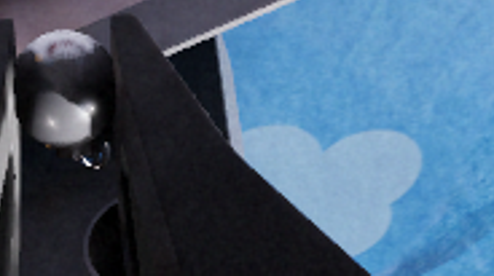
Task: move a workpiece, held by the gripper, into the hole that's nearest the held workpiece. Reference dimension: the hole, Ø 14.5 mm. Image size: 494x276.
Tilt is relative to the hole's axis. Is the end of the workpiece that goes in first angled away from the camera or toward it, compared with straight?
away
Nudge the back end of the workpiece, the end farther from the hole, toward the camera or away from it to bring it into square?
Away from it
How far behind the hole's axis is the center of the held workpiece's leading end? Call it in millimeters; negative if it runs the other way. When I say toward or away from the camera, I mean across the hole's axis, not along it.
-9.7
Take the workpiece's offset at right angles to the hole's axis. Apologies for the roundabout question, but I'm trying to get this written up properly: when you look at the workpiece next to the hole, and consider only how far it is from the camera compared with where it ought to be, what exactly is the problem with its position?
It's too close to the camera
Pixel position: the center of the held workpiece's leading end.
(97, 167)
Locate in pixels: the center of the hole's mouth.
(132, 239)
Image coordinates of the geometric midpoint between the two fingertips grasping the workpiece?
(63, 54)
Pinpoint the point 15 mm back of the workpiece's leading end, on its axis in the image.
(67, 94)
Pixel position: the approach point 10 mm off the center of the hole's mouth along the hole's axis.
(115, 199)
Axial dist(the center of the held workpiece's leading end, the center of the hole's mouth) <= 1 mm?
no
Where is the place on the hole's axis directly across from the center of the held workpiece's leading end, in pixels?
(78, 114)
